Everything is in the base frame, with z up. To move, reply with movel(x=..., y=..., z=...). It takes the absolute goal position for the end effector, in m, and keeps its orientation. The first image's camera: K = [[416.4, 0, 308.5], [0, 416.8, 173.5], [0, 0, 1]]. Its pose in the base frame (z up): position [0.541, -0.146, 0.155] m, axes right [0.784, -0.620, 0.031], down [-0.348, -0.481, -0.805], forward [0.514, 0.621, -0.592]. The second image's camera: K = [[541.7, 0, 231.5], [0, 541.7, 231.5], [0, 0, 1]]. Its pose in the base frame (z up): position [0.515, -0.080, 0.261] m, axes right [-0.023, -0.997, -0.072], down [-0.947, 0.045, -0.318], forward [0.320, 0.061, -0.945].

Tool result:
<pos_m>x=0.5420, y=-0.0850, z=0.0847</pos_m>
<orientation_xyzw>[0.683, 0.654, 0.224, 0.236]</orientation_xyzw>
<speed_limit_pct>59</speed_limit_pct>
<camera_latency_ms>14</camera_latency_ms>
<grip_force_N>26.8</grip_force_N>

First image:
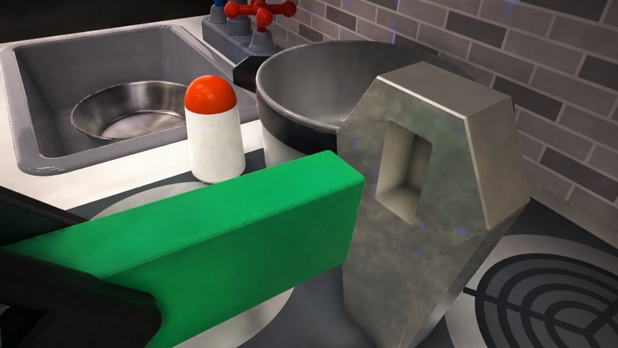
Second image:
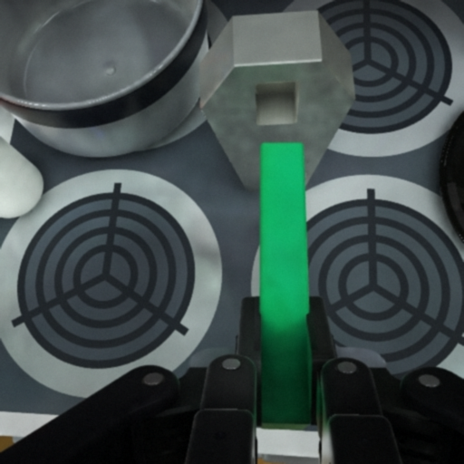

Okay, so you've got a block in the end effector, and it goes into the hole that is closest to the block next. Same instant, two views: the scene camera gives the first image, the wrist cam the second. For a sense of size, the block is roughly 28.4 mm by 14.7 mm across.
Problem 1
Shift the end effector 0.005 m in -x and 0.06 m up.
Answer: movel(x=0.5370, y=-0.0850, z=0.1447)
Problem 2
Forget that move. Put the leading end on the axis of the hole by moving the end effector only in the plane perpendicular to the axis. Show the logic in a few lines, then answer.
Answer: Now at x=0.5420, y=-0.0850, z=0.0847
Move by x=0.0000, y=0.0000, z=0.0002
x: 0.5420 + 0.0000 = 0.5420
y: -0.0850 + 0.0000 = -0.0850
z: 0.0847 + 0.0002 = 0.0849
Final answer: movel(x=0.5420, y=-0.0850, z=0.0849)
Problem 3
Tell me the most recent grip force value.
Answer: 26.8 N
